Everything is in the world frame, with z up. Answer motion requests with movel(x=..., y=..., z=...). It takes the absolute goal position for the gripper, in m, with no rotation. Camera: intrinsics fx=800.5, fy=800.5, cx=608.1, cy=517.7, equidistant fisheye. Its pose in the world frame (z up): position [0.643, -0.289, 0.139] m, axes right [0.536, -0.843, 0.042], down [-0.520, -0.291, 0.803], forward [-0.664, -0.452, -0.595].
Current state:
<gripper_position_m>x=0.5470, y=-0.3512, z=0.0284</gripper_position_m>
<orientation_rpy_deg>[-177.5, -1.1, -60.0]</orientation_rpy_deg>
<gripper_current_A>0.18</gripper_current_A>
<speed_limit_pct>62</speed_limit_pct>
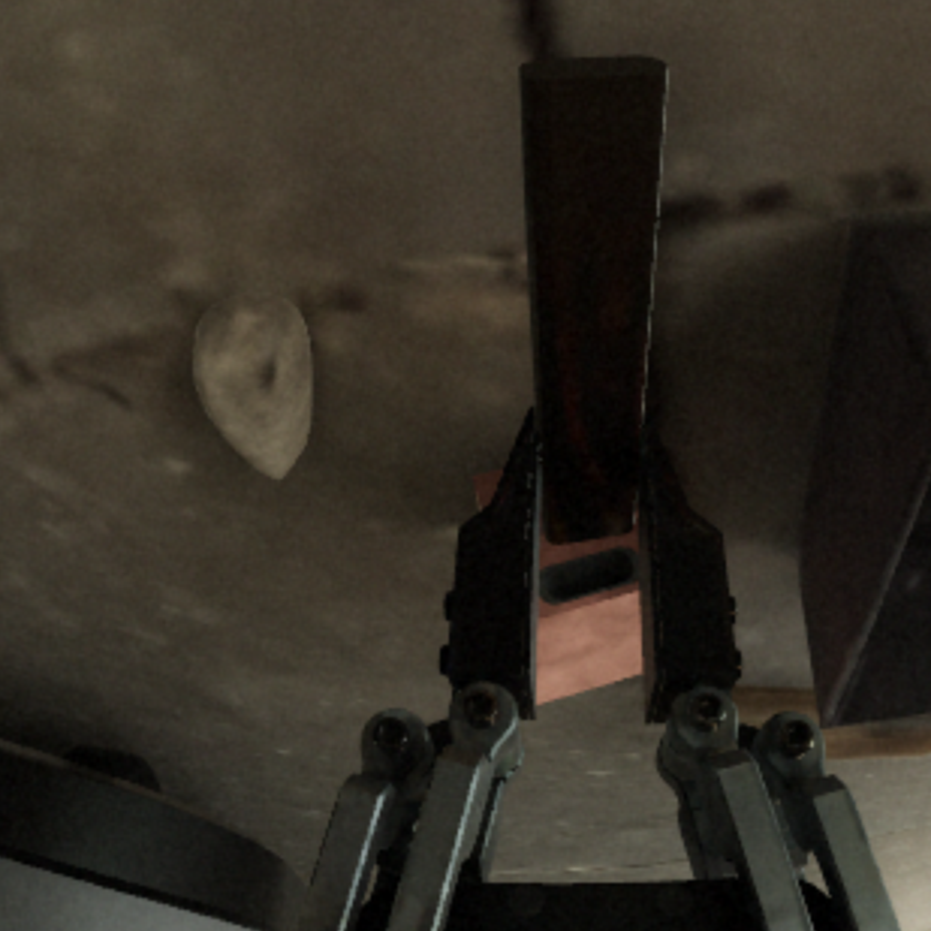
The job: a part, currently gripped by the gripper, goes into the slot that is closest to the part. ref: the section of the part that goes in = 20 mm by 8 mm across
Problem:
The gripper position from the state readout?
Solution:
x=0.5470, y=-0.3512, z=0.0284
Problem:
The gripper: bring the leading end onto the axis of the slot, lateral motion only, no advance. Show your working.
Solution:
Now at x=0.5470, y=-0.3512, z=0.0284
Move by x=0.0000, y=0.0000, z=0.0042
x: 0.5470 + 0.0000 = 0.5470
y: -0.3512 + 0.0000 = -0.3512
z: 0.0284 + 0.0042 = 0.0326
Answer: movel(x=0.5470, y=-0.3512, z=0.0326)
